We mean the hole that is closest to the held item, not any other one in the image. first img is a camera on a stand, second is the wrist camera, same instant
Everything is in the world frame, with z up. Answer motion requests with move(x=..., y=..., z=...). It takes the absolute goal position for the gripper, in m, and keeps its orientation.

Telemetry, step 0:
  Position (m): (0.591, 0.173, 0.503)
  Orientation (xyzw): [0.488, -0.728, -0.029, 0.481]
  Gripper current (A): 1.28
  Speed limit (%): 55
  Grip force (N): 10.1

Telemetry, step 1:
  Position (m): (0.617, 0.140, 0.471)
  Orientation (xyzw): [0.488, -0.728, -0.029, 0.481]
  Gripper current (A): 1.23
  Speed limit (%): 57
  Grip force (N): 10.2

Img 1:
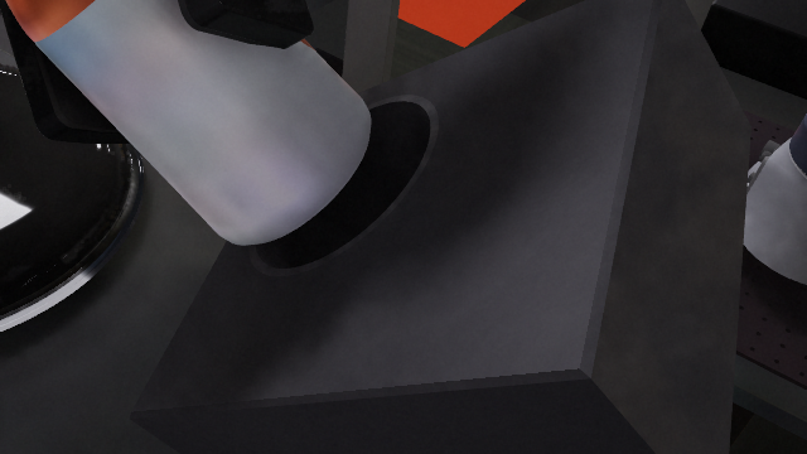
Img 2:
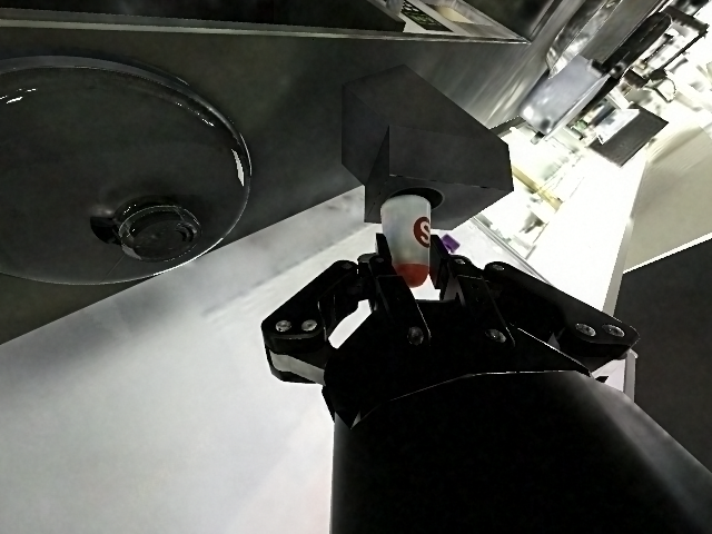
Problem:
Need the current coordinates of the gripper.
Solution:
(0.617, 0.140, 0.471)

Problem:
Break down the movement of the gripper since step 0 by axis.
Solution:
(0.026, -0.033, -0.032)
